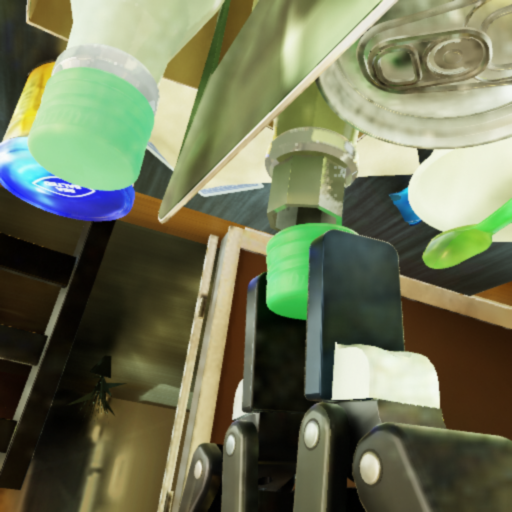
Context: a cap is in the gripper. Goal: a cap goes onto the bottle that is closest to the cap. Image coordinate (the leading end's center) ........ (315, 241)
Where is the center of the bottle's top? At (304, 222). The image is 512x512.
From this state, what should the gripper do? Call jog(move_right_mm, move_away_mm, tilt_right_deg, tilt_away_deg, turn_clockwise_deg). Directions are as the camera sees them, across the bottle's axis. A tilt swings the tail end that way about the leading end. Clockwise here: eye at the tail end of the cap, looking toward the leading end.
jog(-3.4, -2.4, -6, -3, 0)
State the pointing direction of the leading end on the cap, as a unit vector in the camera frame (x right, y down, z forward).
[0.03, -0.93, 0.37]
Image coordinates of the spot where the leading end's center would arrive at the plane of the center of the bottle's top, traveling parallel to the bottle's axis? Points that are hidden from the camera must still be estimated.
(317, 228)
